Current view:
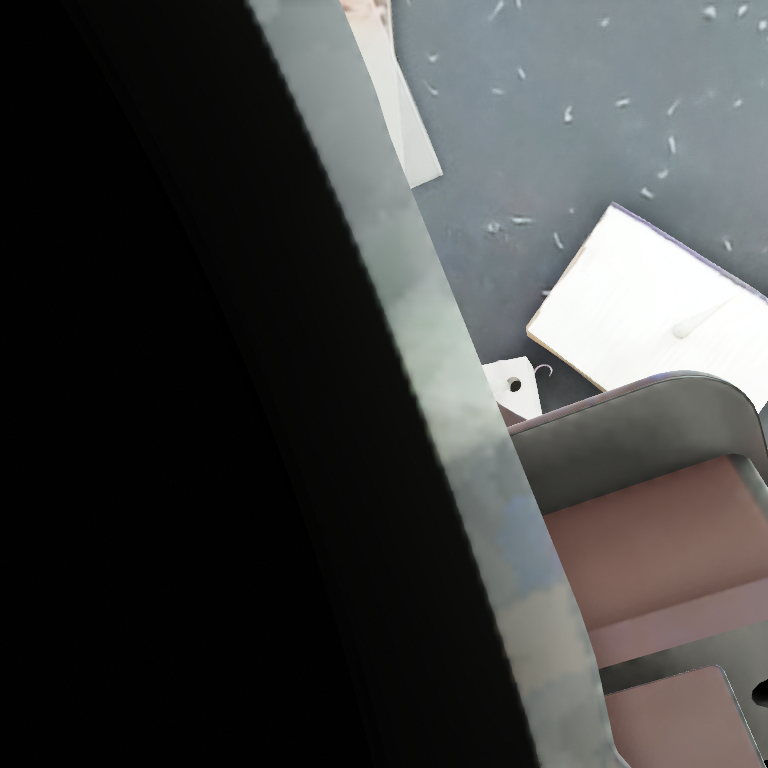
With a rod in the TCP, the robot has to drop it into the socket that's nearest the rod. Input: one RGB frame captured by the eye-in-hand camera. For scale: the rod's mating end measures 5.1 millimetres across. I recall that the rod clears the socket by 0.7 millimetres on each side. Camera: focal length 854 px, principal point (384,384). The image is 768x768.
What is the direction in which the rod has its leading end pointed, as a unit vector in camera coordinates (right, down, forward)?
[0.21, -0.02, 0.98]

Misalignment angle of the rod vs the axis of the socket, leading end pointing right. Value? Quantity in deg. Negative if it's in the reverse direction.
-2

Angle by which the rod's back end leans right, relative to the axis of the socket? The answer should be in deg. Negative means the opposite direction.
2

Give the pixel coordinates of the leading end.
(502,385)

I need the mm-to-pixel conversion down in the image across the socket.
2.4

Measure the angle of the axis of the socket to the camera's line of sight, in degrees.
7 degrees

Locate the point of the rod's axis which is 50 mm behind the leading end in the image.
(492,388)

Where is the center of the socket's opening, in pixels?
(513,384)

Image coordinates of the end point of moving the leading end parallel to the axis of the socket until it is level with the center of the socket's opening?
(503,385)

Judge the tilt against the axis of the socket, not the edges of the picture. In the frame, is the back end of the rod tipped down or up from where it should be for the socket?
down

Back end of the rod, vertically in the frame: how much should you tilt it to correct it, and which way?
6°, up

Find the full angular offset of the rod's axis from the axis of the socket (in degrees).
6 degrees
